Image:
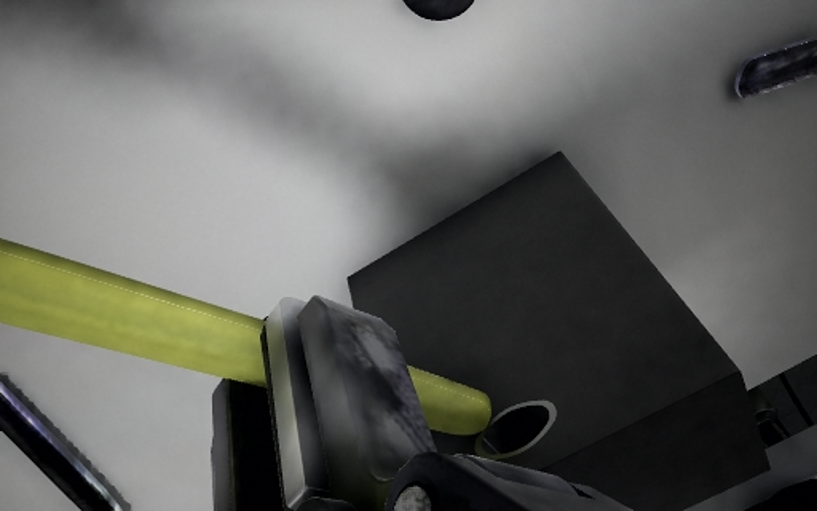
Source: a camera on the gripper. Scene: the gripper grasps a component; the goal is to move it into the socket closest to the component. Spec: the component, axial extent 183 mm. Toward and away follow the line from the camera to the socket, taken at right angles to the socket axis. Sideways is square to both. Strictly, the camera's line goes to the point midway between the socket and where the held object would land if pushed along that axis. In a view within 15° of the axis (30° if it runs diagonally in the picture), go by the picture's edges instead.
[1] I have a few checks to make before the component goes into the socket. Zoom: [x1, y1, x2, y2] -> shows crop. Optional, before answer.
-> [380, 290, 590, 500]
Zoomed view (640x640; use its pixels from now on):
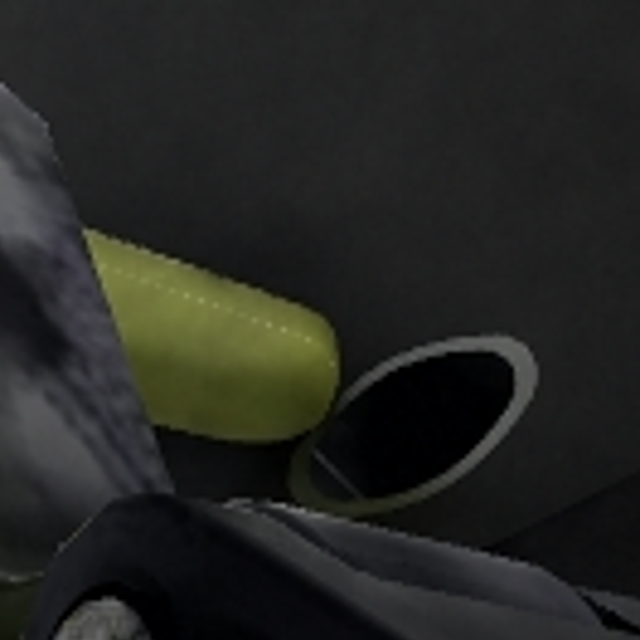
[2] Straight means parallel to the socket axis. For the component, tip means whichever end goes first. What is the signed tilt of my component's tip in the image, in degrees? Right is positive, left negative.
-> 22°
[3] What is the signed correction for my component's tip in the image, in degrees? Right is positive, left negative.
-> -22°
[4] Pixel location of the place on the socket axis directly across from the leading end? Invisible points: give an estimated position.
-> (399, 412)
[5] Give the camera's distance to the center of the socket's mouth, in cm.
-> 14.1 cm
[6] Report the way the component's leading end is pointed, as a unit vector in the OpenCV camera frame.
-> [0.76, 0.34, 0.55]
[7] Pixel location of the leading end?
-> (304, 386)
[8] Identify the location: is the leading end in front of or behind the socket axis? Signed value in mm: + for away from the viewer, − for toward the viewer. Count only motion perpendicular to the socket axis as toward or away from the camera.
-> 7
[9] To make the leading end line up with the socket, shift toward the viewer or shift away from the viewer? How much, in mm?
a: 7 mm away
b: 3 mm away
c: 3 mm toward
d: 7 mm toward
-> d
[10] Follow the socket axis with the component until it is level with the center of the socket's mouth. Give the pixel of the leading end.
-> (315, 398)
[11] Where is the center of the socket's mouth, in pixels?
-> (410, 424)
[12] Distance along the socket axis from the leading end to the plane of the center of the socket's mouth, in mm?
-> 2 mm
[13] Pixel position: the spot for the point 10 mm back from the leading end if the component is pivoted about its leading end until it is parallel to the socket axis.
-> (244, 322)
